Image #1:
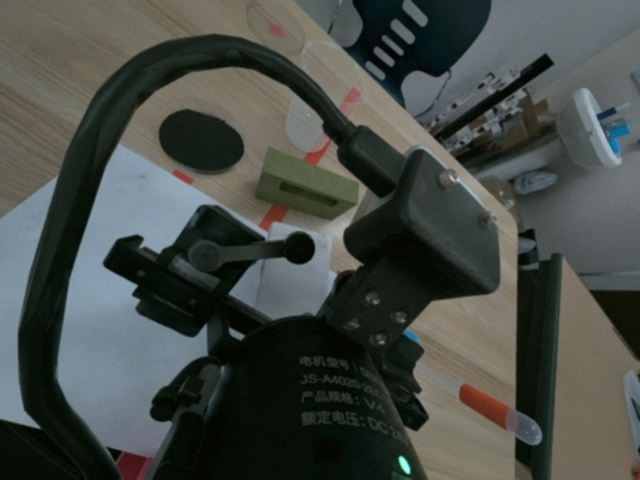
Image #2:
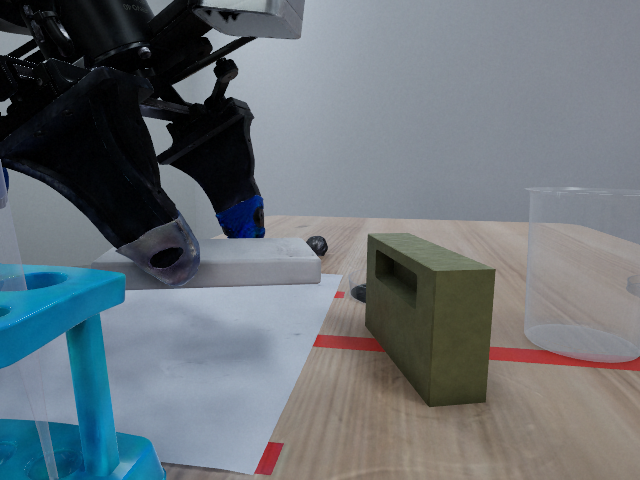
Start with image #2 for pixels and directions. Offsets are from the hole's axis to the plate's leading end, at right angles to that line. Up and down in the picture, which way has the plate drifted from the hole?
Up

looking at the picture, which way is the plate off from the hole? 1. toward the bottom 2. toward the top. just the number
2

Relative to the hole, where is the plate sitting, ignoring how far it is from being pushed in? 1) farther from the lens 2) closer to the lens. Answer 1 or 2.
1

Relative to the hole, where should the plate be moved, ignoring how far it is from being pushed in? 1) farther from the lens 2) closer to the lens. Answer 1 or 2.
2

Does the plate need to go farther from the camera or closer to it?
Closer to the camera, by 2.6 mm.
